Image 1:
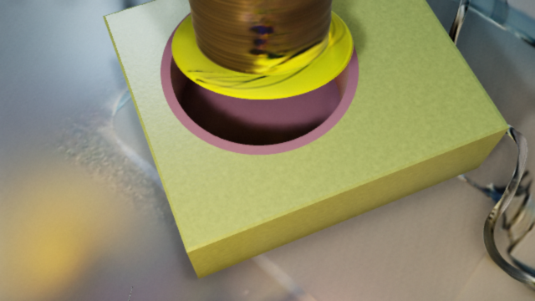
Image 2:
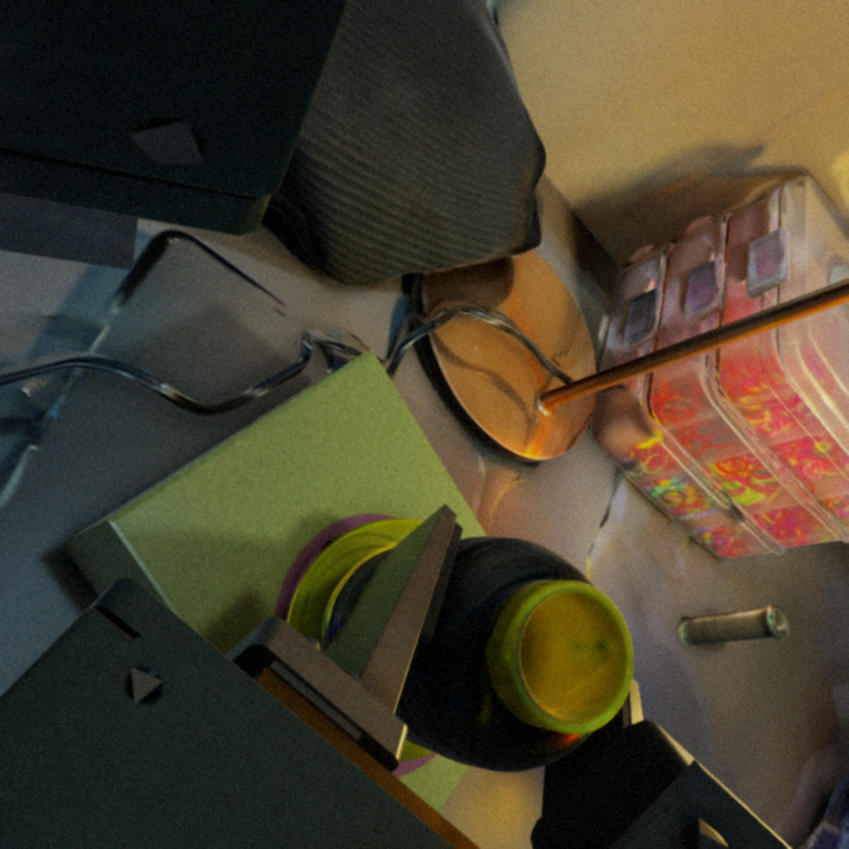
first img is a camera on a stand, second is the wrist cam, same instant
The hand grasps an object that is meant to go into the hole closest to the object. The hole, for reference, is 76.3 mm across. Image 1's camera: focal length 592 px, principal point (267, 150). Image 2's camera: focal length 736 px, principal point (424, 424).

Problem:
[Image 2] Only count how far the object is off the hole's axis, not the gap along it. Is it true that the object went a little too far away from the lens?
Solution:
No
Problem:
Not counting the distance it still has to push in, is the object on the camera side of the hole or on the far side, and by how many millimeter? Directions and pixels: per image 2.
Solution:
On the camera side, 3.1 mm.
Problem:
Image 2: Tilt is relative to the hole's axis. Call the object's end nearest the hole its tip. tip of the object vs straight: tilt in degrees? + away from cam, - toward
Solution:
+19°
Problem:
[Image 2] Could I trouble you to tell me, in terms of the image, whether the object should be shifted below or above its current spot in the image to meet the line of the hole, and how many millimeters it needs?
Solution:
Below, 0.7 mm
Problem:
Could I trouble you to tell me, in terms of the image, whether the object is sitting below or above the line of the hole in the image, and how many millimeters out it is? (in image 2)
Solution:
Above, 0.7 mm
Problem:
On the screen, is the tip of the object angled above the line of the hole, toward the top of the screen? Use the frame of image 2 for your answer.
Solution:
Yes
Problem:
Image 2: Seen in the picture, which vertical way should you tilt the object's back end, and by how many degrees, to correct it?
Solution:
Up, 4°
